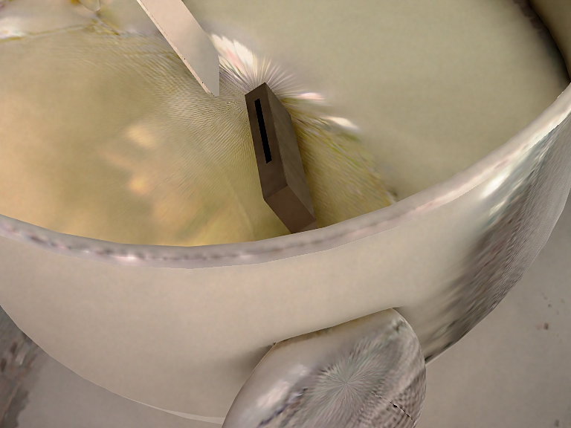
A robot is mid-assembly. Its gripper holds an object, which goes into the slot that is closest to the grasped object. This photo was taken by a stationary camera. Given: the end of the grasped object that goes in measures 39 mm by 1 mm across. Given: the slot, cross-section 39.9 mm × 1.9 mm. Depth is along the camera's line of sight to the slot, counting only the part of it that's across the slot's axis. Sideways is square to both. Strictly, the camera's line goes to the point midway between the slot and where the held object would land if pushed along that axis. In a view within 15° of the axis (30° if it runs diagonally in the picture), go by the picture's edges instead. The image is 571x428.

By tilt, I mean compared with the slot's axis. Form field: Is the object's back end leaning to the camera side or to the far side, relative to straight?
The back end leans 2° to the far side.

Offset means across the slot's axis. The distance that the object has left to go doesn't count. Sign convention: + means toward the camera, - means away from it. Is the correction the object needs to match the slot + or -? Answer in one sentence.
The correction is +.

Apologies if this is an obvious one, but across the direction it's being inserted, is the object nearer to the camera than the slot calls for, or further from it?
further

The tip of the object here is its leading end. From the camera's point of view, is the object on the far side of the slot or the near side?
The far side

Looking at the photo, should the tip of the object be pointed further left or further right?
It should be pointed further right.

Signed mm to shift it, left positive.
-1 mm

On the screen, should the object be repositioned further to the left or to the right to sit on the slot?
It should be repositioned further to the right.

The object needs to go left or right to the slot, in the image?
Right

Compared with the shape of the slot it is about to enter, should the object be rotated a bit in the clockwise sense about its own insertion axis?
No
